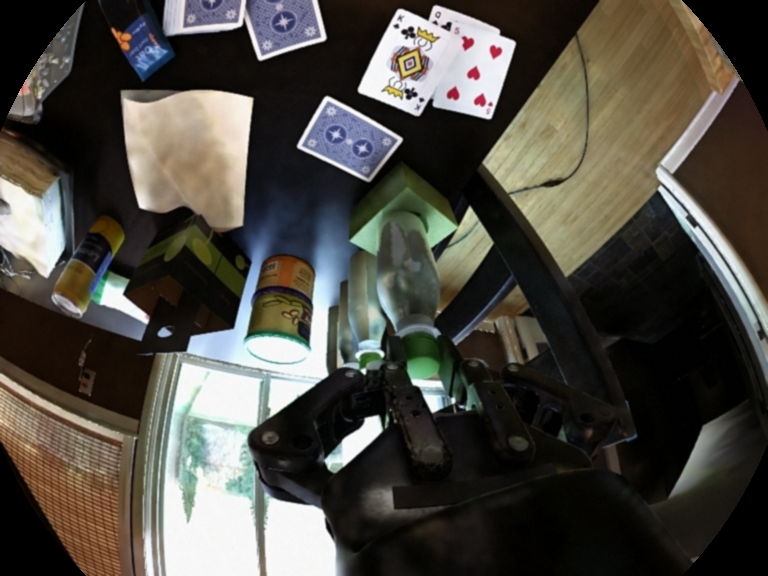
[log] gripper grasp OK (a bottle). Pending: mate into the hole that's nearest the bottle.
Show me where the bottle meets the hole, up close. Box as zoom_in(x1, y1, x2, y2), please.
zoom_in(240, 130, 520, 410)
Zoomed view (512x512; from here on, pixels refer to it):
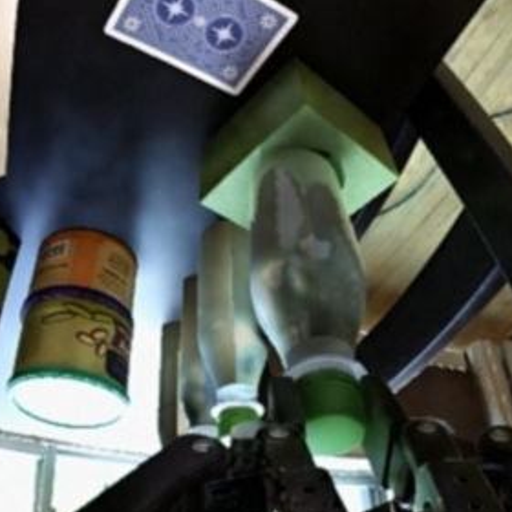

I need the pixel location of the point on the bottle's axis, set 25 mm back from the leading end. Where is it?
[297, 211]

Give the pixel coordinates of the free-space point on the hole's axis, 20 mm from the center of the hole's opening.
[306, 206]

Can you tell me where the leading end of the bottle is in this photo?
[294, 189]

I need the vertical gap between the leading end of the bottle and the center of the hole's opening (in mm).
7.5

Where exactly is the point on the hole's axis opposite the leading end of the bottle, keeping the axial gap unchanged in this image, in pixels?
[303, 191]

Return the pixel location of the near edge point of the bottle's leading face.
[286, 149]

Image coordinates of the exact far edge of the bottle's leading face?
[300, 225]

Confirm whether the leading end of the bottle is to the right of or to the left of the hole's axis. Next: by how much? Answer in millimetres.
4.7 mm left

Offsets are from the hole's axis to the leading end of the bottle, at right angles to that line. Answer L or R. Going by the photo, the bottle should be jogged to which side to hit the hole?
R

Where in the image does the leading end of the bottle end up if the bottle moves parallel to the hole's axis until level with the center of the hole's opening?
[292, 180]

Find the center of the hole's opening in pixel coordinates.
[301, 182]

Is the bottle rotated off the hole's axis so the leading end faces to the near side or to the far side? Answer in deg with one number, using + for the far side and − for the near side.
14

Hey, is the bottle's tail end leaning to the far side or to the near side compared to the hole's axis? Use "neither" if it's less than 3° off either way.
near side

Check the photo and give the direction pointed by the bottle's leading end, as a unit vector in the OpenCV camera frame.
[-0.02, -0.62, 0.78]
